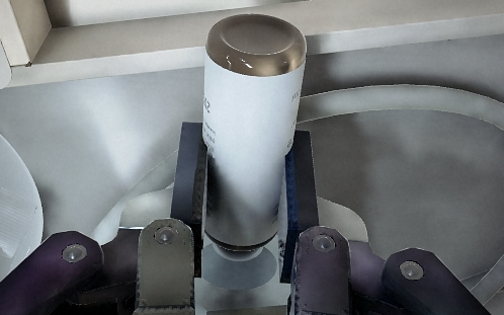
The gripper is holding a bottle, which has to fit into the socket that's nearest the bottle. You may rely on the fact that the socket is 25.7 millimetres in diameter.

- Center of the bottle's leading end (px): [238, 241]
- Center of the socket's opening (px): [236, 263]
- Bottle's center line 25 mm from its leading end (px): [243, 180]
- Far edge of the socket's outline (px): [238, 238]
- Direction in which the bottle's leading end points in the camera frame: [-0.07, 0.73, 0.68]
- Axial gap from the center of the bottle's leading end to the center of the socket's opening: 0.0095 m
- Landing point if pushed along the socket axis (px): [236, 266]
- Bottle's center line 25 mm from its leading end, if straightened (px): [242, 171]

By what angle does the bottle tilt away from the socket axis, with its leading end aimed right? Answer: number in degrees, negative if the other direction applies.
-1.1

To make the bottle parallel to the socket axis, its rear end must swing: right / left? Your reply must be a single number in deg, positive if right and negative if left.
-1.1

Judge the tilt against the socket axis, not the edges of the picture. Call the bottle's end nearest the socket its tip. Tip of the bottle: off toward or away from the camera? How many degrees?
Away, 9.8°

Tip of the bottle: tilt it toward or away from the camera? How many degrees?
Toward, 9.8°

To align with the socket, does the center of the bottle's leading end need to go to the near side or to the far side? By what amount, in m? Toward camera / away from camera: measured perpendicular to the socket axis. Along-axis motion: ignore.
0.0015 m to the far side
